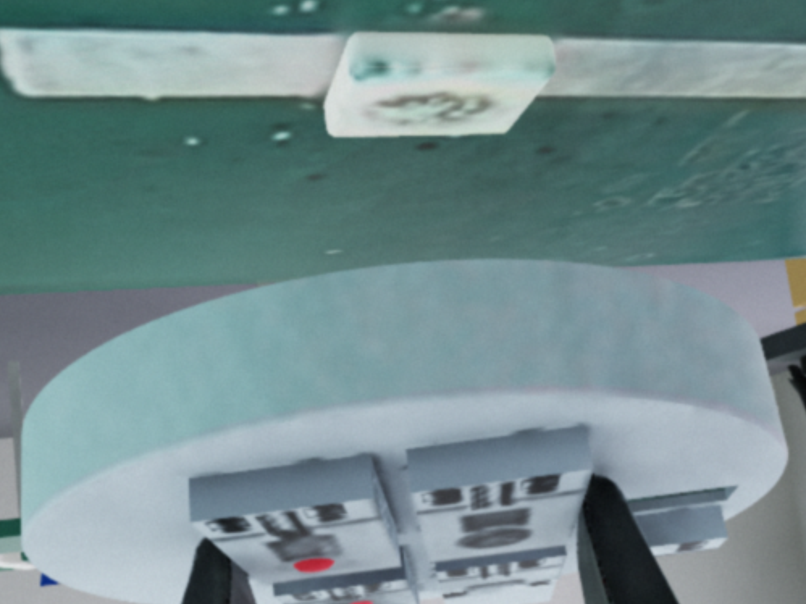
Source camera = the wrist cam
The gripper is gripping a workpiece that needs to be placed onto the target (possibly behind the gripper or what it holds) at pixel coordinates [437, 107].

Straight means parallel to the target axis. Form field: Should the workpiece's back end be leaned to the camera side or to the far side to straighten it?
The back end should be leaned 14° to the far side.

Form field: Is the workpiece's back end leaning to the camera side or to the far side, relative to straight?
The back end leans 14° to the camera side.

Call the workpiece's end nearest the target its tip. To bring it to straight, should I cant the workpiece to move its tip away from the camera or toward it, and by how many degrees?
Tip toward the camera, 14°

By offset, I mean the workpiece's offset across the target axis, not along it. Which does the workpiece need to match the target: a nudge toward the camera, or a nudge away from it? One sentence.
It needs a nudge toward the camera.

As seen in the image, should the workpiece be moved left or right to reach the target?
Right

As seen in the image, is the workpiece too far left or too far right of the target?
Too far left

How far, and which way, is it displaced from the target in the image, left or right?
11.3 mm left
